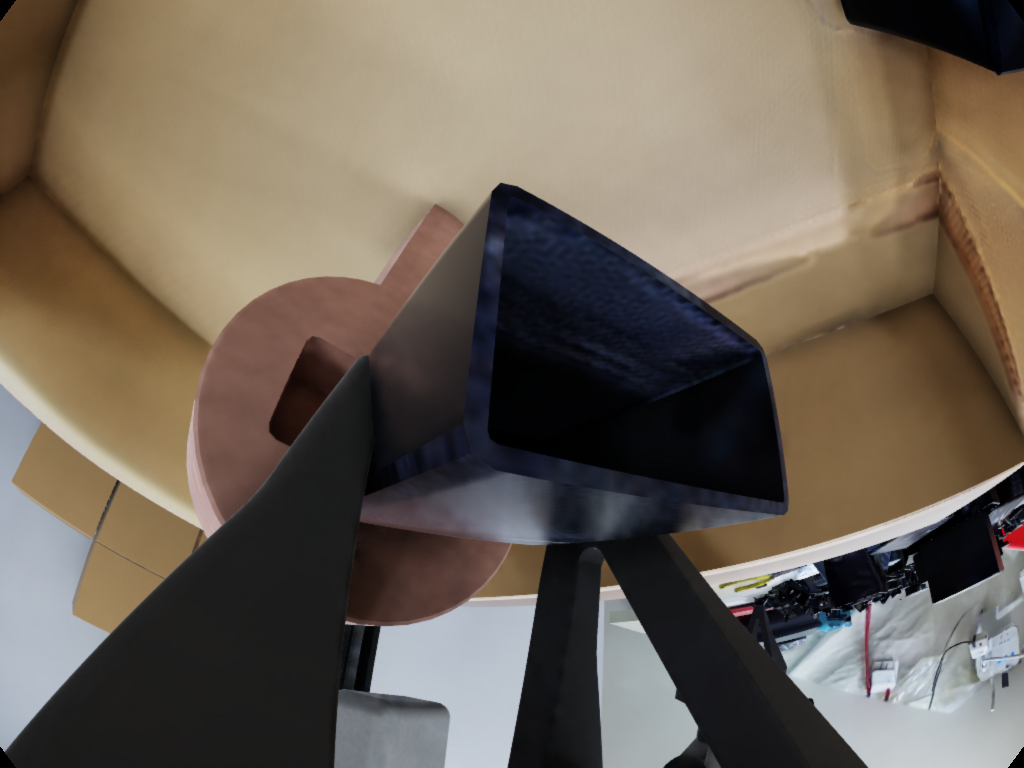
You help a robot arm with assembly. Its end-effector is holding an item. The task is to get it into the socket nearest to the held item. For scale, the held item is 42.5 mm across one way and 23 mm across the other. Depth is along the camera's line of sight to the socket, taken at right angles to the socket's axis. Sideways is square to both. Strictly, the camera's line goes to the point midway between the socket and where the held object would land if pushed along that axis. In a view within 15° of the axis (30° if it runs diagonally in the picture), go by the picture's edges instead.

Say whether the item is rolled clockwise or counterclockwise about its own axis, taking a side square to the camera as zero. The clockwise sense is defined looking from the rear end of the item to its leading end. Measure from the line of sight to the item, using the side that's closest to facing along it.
clockwise

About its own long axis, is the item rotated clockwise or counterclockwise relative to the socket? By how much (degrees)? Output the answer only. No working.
counterclockwise, 9 degrees

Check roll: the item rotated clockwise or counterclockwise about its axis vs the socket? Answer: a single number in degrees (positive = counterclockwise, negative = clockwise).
9

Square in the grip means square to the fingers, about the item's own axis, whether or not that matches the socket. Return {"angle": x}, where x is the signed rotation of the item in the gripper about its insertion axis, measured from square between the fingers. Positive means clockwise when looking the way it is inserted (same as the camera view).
{"angle": -9}

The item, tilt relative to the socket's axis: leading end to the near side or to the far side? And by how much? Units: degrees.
far side, 14 degrees

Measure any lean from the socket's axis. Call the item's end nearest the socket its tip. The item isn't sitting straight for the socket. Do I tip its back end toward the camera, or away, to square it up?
Away

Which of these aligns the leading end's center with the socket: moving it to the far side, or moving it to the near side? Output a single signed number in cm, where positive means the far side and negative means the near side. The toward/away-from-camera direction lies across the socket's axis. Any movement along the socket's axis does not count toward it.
-0.01

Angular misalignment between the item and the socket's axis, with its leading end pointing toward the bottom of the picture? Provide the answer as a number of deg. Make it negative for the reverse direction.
-1
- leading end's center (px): [446, 472]
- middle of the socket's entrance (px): [386, 429]
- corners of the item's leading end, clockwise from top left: [344, 382], [543, 437], [538, 546], [320, 514]
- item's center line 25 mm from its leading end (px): [524, 443]
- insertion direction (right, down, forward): [-0.67, 0.43, 0.61]
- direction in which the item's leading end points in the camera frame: [-0.54, 0.32, 0.78]
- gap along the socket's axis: 0.85 cm
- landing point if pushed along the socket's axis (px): [422, 484]
